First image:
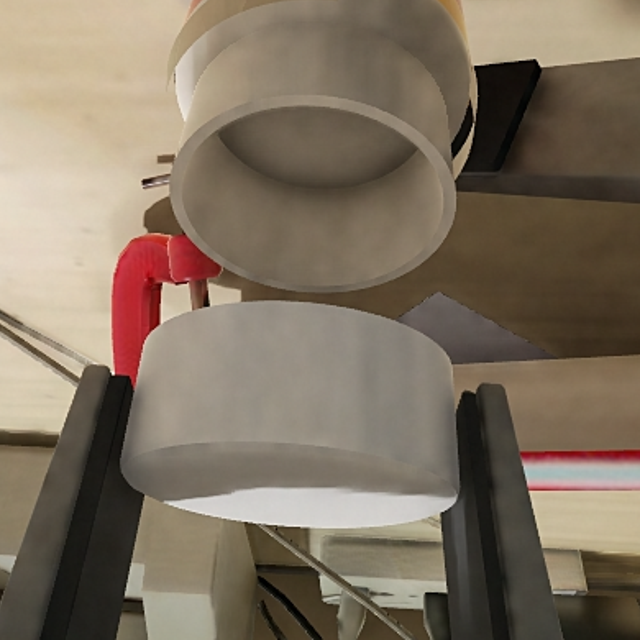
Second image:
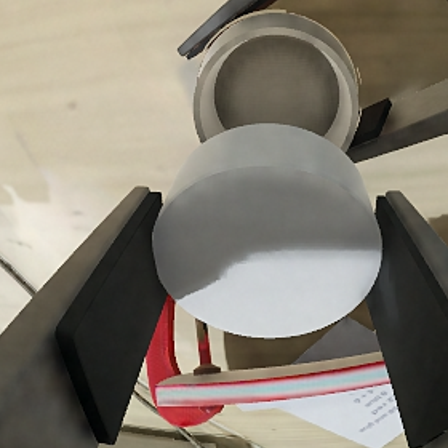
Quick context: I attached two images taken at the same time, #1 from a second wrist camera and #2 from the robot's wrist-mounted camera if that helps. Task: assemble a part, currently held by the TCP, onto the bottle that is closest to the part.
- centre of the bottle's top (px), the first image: (311, 208)
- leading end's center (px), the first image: (296, 370)
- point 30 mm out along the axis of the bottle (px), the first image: (299, 373)
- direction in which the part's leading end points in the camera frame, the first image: [0.07, -0.80, 0.60]
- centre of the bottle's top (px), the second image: (275, 111)
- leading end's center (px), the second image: (268, 216)
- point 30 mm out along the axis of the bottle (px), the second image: (274, 141)
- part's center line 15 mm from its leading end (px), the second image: (266, 254)
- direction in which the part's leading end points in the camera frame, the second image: [0.05, -0.46, 0.88]
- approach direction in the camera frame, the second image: [0.05, -0.31, 0.95]
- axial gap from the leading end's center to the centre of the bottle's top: 15.1 mm
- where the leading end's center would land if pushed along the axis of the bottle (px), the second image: (269, 194)
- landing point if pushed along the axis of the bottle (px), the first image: (301, 298)
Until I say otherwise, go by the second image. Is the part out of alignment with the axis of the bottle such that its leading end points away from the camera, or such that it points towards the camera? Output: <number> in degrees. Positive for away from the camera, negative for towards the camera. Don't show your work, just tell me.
-9
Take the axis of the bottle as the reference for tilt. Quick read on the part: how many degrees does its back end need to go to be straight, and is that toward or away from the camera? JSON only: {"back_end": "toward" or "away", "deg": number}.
{"back_end": "toward", "deg": 9}
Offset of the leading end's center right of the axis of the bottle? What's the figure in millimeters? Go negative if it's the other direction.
-0.5
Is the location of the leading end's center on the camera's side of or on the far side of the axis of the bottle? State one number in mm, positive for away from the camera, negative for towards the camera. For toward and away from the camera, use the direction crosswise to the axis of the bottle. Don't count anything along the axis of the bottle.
24.6
